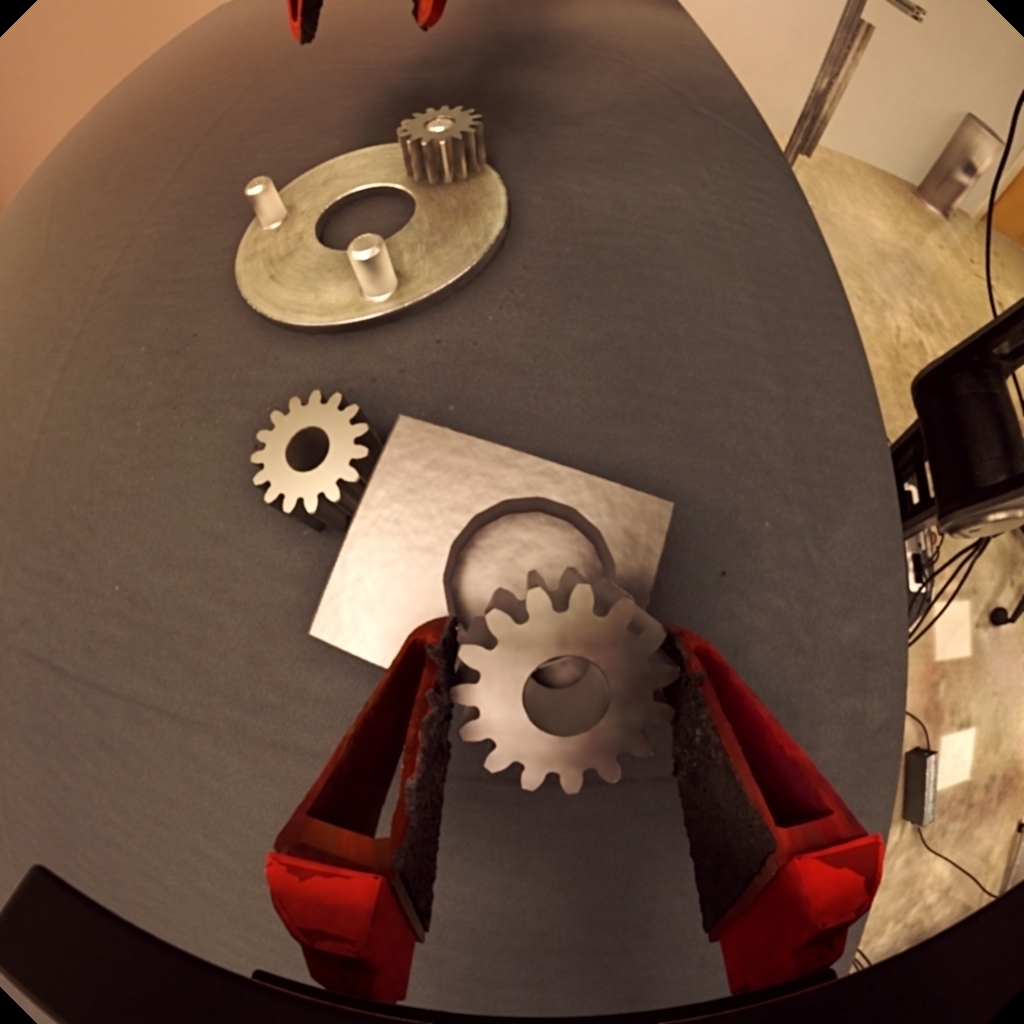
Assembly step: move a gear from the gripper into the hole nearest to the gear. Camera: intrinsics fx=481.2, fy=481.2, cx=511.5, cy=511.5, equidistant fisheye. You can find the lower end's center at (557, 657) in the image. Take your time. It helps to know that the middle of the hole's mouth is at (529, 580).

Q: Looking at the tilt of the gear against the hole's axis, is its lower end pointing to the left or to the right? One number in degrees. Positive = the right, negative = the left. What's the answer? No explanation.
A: 1
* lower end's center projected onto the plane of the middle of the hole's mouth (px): (555, 656)
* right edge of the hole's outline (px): (616, 579)
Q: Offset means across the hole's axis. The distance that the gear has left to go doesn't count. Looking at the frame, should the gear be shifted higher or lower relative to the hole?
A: Higher
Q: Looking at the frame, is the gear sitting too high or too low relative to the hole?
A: Too low
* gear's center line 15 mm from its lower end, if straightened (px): (563, 660)
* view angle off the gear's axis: 17°
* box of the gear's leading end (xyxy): [465, 566, 647, 739]
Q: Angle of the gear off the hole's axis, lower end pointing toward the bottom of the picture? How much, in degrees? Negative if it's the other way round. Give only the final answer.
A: -14
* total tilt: 14°
